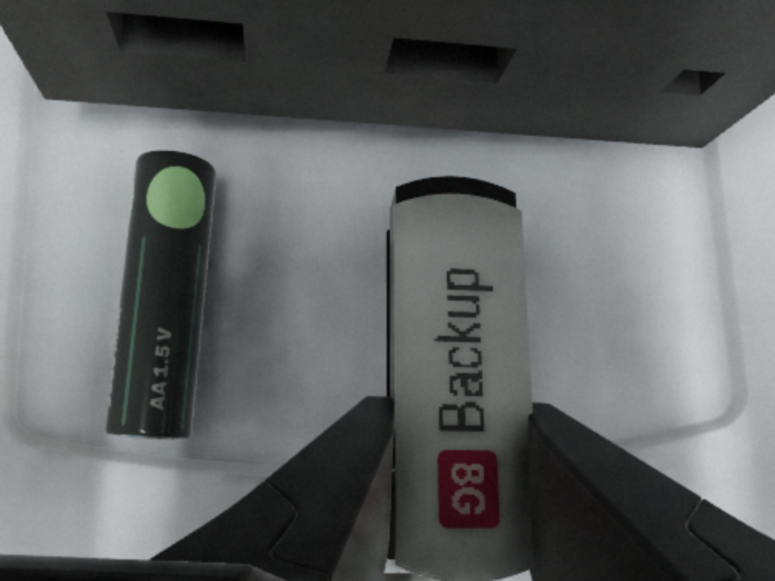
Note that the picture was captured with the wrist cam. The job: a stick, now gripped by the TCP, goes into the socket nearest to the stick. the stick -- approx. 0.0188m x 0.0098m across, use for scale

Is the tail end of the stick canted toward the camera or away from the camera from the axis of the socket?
Toward
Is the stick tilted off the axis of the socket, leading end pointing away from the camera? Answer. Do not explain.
Yes
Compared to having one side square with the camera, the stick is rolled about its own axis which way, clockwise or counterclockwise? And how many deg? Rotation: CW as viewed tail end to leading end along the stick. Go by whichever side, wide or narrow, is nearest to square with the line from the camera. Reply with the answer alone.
12° clockwise
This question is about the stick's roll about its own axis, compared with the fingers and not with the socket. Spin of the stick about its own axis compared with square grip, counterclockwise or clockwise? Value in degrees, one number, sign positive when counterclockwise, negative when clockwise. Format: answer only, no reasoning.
-6
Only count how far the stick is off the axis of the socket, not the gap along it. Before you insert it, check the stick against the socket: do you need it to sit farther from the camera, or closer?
Farther
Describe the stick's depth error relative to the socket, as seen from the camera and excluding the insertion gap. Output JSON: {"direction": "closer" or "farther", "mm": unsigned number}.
{"direction": "closer", "mm": 1.6}
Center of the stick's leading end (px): (451, 187)
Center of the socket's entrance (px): (448, 61)
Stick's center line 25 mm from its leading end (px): (455, 346)
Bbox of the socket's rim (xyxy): [383, 37, 517, 82]
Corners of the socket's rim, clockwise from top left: (393, 37), (517, 48), (497, 82), (383, 73)
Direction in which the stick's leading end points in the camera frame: [0.00, -0.96, 0.27]
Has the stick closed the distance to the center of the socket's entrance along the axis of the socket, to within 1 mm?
No
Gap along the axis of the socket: 22.0 mm
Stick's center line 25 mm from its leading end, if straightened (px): (452, 349)
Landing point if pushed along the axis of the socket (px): (449, 55)
